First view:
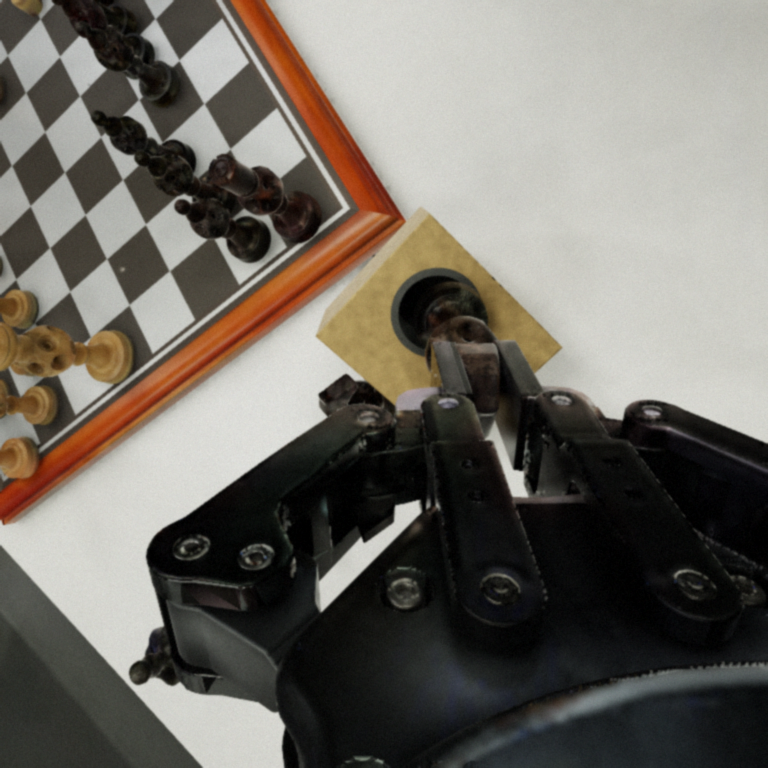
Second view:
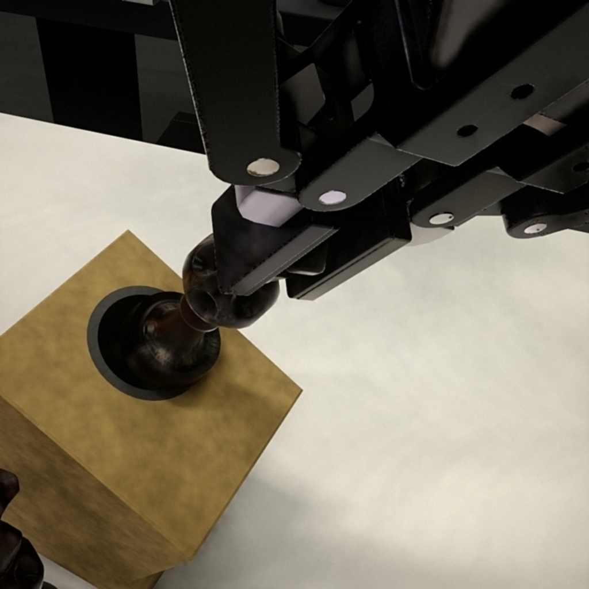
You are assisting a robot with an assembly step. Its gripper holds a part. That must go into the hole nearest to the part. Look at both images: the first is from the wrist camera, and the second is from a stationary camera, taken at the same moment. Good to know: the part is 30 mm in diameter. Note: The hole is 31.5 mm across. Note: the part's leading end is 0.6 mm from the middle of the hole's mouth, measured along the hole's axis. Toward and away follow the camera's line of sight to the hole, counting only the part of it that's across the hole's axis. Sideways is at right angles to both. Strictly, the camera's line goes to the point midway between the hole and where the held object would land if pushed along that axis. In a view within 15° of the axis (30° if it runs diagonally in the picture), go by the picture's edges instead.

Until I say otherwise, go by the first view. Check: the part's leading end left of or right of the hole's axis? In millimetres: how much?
4 mm right
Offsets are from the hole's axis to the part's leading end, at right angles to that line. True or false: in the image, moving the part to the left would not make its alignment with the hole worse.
True
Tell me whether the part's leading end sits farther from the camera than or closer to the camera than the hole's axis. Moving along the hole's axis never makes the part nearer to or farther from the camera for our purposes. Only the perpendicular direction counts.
Farther
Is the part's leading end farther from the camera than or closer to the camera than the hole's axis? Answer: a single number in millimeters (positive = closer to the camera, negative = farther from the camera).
-3
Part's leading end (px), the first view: (449, 317)
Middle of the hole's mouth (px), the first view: (436, 314)
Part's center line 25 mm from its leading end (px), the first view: (457, 334)
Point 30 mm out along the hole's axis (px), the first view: (445, 333)
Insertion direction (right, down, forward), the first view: [-0.01, -0.35, 0.94]
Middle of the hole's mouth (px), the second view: (149, 341)
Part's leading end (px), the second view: (166, 345)
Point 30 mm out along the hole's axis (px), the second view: (188, 298)
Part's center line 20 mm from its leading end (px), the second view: (193, 319)
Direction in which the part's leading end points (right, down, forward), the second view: [-0.52, 0.43, 0.73]
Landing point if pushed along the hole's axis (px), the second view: (165, 346)
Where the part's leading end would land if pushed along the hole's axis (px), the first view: (449, 317)
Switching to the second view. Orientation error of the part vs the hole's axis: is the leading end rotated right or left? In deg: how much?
0.5 deg left
